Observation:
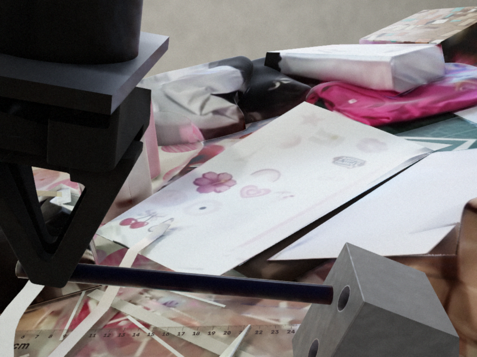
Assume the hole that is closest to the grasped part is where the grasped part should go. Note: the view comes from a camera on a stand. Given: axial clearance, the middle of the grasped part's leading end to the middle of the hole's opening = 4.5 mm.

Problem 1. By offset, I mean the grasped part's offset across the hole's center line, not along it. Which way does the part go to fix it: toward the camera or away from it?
Toward the camera, 2.9 mm.
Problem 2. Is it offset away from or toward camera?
Away
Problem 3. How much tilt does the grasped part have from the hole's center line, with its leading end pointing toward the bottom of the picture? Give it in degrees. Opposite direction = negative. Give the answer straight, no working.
-16
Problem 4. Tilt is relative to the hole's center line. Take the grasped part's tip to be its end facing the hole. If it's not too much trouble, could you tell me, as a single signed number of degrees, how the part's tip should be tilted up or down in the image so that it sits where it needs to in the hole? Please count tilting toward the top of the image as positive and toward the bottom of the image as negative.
-16°
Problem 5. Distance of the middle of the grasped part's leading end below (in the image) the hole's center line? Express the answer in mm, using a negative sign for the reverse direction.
0.5
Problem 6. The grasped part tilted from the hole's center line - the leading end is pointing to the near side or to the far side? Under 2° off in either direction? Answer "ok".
near side
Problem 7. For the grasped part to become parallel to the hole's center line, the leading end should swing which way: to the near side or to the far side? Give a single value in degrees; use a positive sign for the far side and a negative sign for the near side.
8
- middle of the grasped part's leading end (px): (331, 295)
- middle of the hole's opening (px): (343, 298)
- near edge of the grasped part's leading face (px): (333, 296)
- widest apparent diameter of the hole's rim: 26 px
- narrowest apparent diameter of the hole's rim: 9 px
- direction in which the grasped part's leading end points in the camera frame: [1.00, 0.09, 0.00]
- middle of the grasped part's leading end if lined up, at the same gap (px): (334, 294)
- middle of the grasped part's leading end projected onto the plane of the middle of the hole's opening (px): (341, 298)
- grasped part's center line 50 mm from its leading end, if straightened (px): (224, 254)
